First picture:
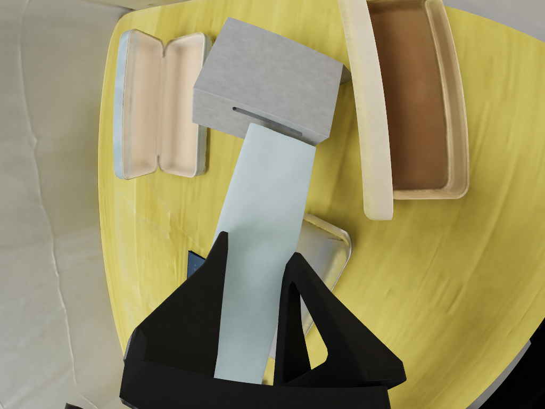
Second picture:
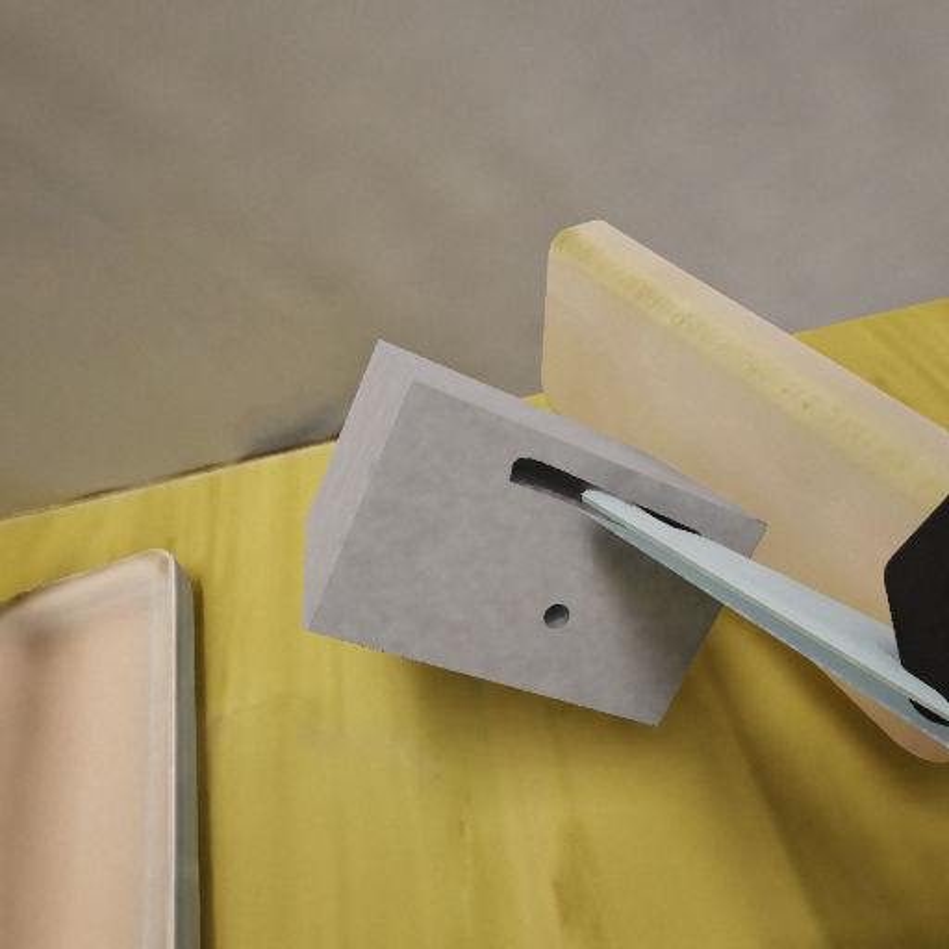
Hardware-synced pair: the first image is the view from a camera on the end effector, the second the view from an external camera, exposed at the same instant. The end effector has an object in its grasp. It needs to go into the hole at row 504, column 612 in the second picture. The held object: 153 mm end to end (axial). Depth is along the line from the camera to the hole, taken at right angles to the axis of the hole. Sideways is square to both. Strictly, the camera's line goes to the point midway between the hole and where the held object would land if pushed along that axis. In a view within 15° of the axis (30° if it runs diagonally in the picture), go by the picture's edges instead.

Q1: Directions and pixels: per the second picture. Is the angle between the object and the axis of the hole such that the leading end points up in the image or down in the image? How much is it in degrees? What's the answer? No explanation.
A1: down, 5°
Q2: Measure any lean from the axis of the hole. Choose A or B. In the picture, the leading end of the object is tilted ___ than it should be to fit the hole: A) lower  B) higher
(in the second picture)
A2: A
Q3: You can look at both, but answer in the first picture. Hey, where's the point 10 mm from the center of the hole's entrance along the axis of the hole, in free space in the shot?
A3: [264, 136]
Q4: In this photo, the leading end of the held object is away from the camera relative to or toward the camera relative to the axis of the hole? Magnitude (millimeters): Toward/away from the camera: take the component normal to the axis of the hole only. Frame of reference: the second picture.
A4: away, 10.8 mm
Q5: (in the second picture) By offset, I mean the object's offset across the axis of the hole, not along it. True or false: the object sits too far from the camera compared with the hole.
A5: True
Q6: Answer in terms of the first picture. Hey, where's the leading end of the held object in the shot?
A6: [284, 135]
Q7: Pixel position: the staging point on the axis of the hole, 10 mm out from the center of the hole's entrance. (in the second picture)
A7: [634, 523]
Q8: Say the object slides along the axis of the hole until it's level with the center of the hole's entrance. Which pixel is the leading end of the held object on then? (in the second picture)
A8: [659, 522]
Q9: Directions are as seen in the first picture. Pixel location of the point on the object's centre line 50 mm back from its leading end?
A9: [264, 219]
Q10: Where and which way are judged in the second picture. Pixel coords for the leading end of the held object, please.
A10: [672, 532]
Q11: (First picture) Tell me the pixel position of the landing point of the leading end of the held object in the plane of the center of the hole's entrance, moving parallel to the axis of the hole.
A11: [286, 127]
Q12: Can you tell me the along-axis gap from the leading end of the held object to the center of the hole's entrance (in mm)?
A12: 5.2 mm
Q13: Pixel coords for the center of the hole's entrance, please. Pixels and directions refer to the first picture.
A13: [268, 120]
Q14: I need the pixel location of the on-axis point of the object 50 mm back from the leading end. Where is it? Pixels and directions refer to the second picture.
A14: [887, 649]
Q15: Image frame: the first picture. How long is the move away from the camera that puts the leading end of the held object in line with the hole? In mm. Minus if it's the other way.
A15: -2.1
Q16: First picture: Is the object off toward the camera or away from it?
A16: away
